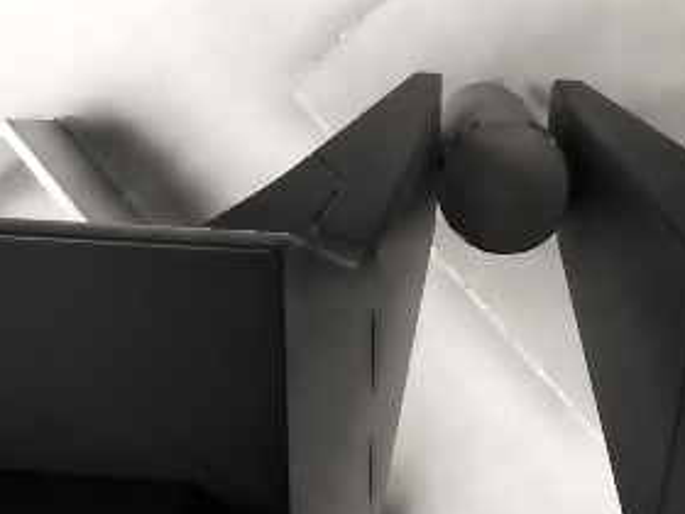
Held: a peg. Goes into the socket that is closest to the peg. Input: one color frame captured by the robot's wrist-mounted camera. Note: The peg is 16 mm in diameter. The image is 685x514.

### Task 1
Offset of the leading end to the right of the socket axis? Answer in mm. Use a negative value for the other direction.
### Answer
-3.4
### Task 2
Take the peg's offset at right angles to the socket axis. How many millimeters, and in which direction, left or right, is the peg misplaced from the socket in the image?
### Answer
3.4 mm, left
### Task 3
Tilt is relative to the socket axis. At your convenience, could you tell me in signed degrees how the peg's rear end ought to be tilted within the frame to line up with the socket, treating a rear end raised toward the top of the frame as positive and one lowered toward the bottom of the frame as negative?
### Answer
+9°
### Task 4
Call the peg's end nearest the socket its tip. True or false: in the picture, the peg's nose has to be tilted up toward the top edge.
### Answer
False
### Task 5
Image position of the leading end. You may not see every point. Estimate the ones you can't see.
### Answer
(483,126)
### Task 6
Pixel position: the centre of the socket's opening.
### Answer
(499,125)
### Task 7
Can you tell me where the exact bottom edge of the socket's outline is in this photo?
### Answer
(500,171)
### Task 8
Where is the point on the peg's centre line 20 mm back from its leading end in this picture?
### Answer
(489,144)
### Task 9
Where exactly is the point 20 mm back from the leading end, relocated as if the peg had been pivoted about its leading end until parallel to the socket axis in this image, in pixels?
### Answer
(500,124)
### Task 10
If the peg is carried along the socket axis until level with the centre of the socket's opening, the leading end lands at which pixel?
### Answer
(481,126)
